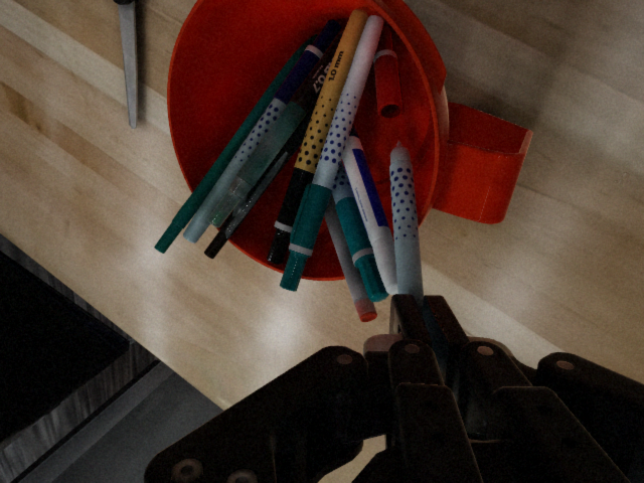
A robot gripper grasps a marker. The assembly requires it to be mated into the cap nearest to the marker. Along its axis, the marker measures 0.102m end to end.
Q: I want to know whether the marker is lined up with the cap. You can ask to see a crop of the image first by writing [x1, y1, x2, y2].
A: [310, 60, 440, 190]
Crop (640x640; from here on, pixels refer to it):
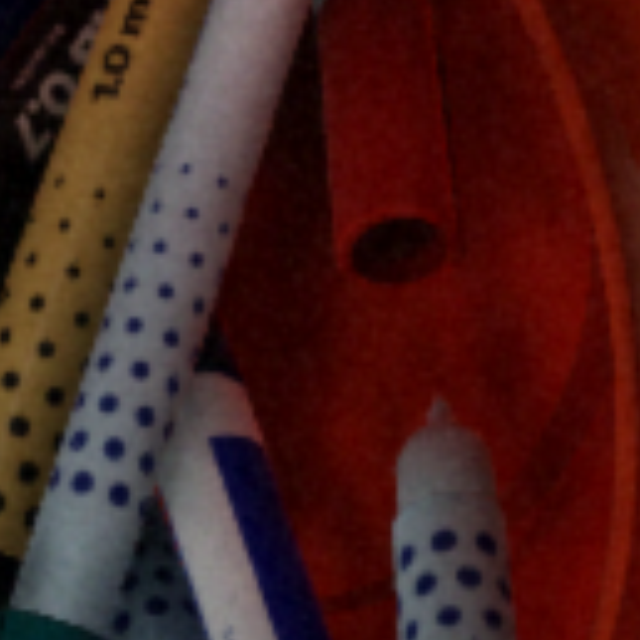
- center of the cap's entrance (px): (398, 251)
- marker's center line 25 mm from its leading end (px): (456, 618)
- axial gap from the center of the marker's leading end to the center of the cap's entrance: 15 mm
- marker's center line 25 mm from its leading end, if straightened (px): (463, 627)
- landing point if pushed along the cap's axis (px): (425, 266)
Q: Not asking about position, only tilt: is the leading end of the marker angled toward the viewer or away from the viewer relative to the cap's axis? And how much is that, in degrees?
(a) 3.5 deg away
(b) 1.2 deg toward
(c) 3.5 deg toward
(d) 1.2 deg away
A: a
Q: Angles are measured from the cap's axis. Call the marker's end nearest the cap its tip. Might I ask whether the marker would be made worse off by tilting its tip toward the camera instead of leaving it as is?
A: No
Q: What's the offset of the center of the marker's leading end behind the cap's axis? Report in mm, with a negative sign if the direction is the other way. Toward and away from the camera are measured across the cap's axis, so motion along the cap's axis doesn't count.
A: 3
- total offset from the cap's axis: 3 mm
